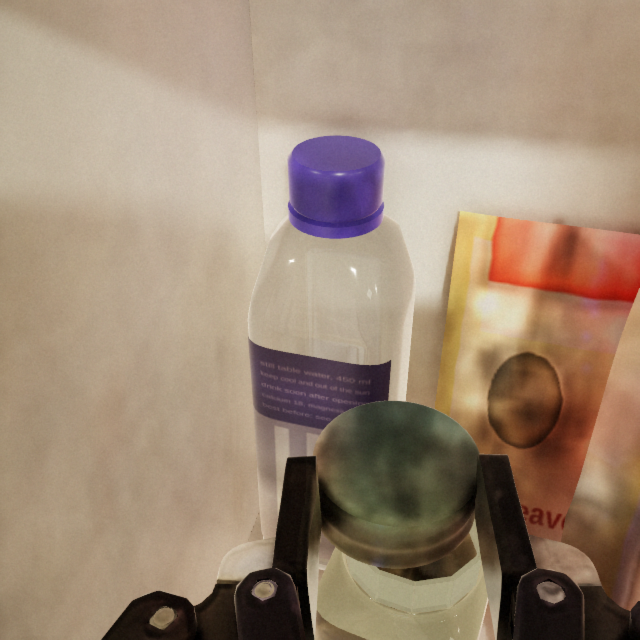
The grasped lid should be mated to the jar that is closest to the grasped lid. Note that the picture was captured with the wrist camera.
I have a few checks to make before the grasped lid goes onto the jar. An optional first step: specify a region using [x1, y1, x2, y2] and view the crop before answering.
[170, 270, 540, 640]
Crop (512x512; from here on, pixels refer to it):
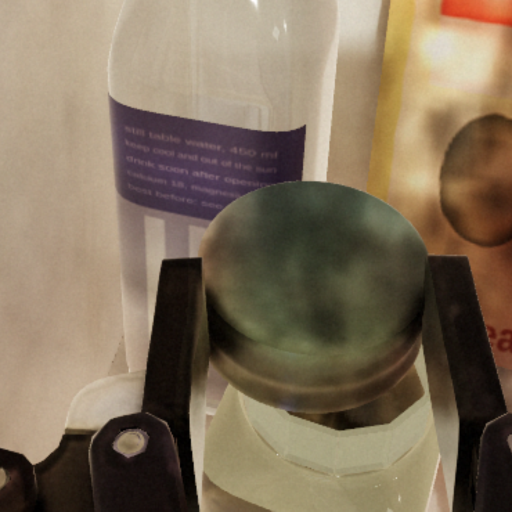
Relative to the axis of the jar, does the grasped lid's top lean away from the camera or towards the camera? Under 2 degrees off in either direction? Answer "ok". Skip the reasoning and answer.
ok
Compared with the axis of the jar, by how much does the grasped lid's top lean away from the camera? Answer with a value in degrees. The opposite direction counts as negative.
+1
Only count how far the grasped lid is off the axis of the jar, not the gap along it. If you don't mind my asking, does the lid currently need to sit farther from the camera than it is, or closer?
closer
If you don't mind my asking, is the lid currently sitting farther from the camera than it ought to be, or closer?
farther
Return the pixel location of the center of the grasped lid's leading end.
[308, 314]
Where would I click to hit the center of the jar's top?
[339, 348]
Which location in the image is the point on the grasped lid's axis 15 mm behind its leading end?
[311, 260]
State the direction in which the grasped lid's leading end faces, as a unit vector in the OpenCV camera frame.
[0.02, 0.82, 0.57]
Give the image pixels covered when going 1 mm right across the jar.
5.1
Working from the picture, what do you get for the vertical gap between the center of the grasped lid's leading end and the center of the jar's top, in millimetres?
6.5 mm
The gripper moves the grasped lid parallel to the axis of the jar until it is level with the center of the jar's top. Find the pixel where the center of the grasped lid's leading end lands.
[306, 335]
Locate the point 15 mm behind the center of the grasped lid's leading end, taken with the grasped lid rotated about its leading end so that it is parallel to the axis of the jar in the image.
[312, 261]
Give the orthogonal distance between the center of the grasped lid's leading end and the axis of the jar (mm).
6.9 mm
